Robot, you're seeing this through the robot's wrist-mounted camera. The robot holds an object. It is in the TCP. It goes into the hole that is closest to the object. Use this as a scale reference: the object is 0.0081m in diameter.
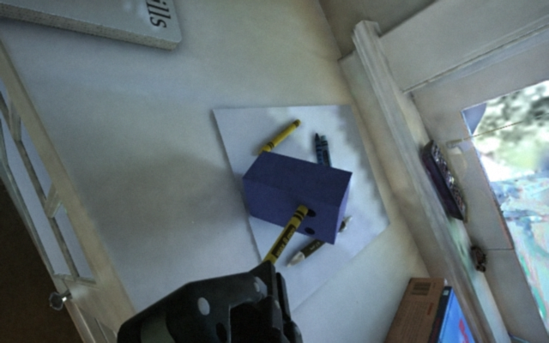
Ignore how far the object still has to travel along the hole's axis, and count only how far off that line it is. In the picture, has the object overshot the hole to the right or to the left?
It has overshot to the left.

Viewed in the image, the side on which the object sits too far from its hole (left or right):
Left

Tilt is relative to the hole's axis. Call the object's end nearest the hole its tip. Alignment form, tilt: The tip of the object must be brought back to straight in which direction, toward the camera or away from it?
The tip must be brought back 5° away from the camera.

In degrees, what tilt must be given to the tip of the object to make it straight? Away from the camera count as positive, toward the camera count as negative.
+5°

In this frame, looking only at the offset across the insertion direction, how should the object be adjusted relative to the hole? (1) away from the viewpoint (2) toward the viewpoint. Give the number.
1

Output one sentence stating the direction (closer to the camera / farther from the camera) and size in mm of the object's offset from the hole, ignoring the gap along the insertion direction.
The object is 3 mm closer to the camera.

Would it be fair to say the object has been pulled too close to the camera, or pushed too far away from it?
pulled

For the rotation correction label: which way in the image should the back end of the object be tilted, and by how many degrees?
Right, 6°

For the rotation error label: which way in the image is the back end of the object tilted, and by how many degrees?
Left, 6°
